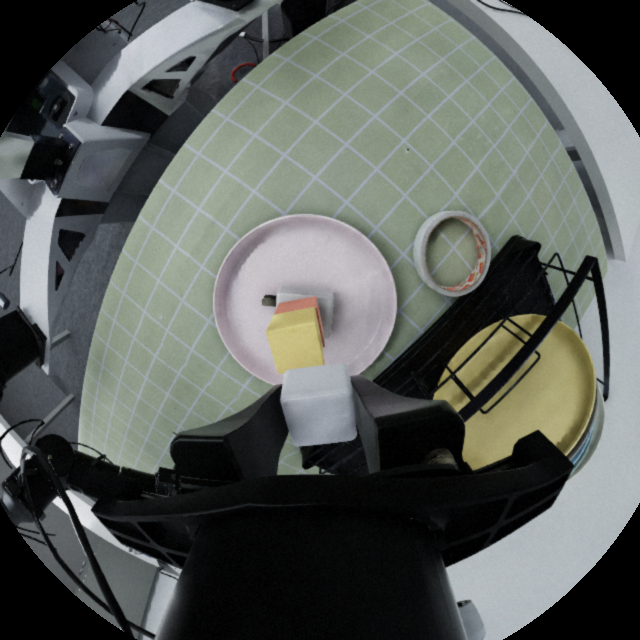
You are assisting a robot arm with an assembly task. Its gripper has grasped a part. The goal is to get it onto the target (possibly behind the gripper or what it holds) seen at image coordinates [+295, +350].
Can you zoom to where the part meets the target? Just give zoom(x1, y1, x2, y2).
zoom(250, 310, 410, 470)
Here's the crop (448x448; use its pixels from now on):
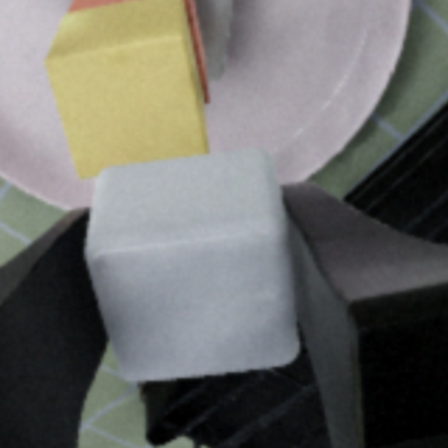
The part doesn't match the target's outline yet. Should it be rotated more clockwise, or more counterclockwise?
It should be rotated more counterclockwise.
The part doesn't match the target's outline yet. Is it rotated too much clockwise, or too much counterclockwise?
It's rotated too much clockwise.
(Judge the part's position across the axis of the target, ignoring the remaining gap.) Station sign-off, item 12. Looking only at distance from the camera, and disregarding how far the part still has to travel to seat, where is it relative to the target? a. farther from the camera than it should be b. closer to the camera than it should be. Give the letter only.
a
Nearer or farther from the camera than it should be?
farther
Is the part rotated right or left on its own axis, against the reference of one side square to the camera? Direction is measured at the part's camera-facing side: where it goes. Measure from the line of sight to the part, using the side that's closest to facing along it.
left
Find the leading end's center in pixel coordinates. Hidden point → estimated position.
(194, 223)
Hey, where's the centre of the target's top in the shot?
(128, 112)
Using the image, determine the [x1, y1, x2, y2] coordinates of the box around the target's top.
[41, 34, 210, 182]
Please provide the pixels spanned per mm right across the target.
4.2
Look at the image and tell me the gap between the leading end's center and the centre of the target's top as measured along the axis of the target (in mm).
36.9 mm
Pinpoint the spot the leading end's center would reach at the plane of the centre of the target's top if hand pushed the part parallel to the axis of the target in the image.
(190, 134)
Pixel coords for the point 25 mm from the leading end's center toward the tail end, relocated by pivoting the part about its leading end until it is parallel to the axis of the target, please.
(198, 308)
